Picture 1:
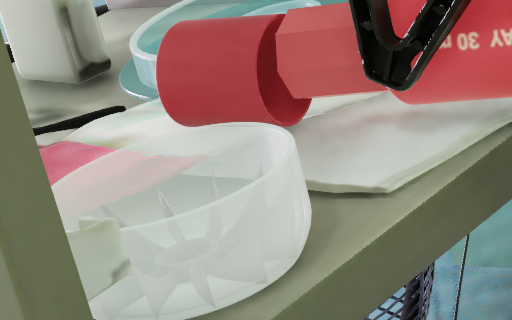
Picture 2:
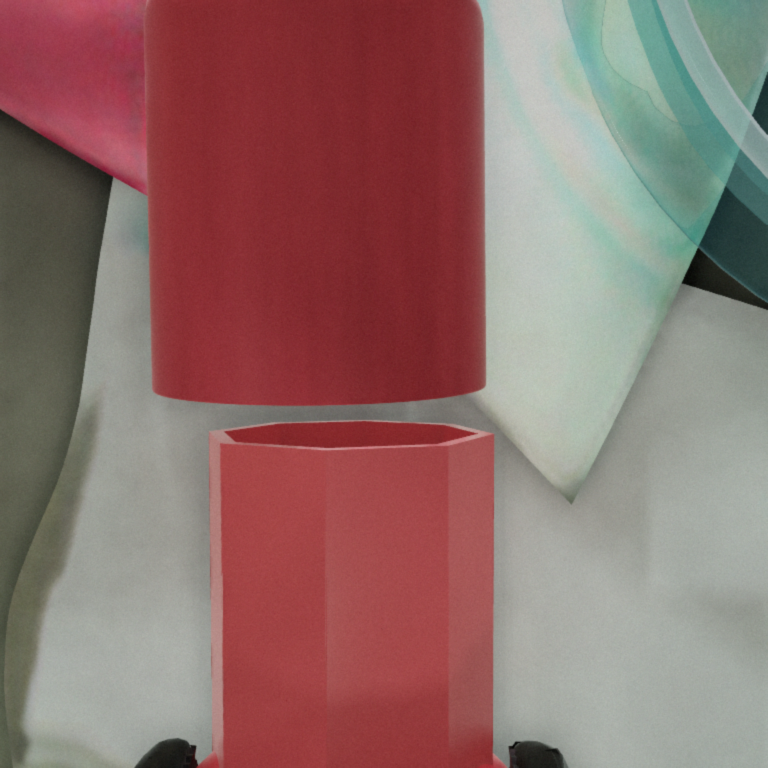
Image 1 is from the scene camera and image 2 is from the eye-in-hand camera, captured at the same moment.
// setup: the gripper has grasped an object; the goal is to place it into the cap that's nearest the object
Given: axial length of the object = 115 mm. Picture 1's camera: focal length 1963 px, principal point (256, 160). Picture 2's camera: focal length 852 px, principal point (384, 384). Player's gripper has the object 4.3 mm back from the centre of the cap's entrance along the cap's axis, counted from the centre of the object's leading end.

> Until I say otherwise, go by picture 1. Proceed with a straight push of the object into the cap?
Not yet. Swing the object's back end 3 degrees toward the bottom of the picture, pivoting on its leading end. Shift the object 4.7 mm toward the bottom of the picture and 1.8 mm nearer to the camera. Then push it straight in.
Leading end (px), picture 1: (301, 54)
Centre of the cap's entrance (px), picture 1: (286, 70)
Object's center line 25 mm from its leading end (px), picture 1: (372, 46)
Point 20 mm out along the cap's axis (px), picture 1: (343, 68)
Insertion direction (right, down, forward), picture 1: [-0.83, 0.00, 0.55]
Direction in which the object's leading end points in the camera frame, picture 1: [-0.82, 0.05, 0.57]
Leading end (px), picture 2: (349, 432)
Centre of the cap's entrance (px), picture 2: (321, 385)
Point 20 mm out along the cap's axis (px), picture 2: (324, 573)
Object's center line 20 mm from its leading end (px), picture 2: (349, 631)
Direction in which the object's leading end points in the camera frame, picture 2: [0.00, -1.00, -0.05]
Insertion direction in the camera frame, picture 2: [-0.01, -1.00, -0.10]
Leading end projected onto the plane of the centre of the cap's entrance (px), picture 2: (348, 389)
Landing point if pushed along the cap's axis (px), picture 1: (288, 54)

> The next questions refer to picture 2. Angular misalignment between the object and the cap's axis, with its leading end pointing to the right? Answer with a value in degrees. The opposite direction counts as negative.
1

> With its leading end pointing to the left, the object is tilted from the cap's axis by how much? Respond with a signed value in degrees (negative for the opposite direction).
-1

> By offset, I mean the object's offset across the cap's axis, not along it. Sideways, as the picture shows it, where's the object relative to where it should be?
Too far right

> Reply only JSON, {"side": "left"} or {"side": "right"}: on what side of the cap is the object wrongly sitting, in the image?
{"side": "right"}
